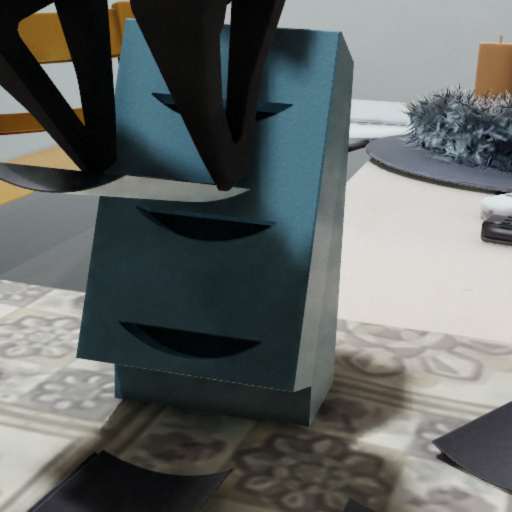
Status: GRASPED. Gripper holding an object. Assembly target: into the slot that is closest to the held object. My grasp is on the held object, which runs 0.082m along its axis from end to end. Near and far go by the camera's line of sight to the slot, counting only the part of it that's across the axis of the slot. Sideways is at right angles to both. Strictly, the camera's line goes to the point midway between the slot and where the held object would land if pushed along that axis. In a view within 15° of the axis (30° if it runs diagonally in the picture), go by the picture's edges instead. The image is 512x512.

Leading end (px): [184, 191]
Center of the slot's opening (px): [202, 227]
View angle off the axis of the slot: 18°
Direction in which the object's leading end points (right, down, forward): [0.39, -0.02, 0.92]
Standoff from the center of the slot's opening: 5.6 mm
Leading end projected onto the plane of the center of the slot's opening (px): [189, 194]
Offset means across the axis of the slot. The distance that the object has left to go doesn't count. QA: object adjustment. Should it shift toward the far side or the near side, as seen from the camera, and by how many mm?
Near side, 9.8 mm
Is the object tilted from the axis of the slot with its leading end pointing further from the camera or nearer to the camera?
Nearer
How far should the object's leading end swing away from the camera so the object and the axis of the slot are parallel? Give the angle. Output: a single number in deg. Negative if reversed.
7
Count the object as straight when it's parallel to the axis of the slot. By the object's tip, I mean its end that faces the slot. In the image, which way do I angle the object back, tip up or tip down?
Tip down
